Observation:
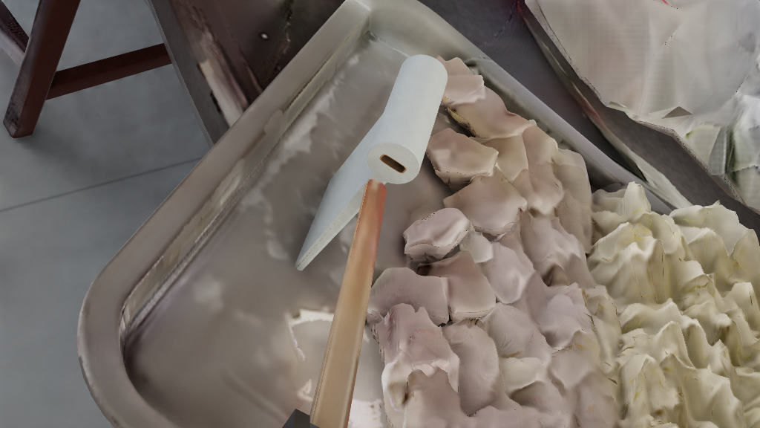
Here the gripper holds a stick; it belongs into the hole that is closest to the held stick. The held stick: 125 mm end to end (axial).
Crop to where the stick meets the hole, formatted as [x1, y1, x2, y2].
[330, 150, 440, 260]
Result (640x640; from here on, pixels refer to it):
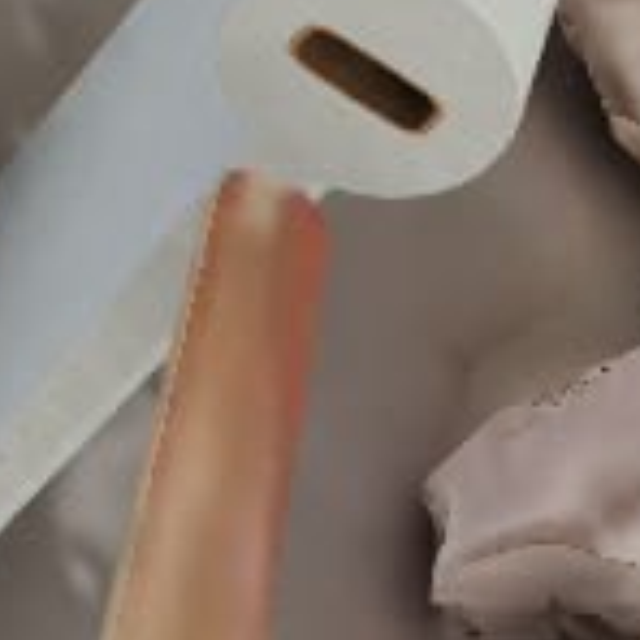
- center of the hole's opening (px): (365, 80)
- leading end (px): (274, 194)
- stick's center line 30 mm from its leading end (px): (198, 563)
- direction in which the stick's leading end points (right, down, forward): [0.12, -0.61, 0.78]
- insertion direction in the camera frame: [0.23, -0.68, 0.69]
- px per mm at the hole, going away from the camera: 14.0
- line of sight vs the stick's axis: 36.7°
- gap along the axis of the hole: 7 mm
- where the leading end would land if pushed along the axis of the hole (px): (307, 102)
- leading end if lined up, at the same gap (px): (333, 172)

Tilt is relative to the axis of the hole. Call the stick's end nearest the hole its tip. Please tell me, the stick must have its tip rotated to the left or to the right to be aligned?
To the right.

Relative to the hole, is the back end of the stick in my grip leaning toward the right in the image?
Yes

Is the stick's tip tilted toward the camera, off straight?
No.

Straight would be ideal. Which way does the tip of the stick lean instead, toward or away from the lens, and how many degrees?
Away from the lens, 7.7°

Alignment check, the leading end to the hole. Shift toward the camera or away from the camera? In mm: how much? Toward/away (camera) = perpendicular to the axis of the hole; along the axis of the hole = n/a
toward, 3 mm

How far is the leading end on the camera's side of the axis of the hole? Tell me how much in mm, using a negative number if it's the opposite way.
-3
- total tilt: 9.1°
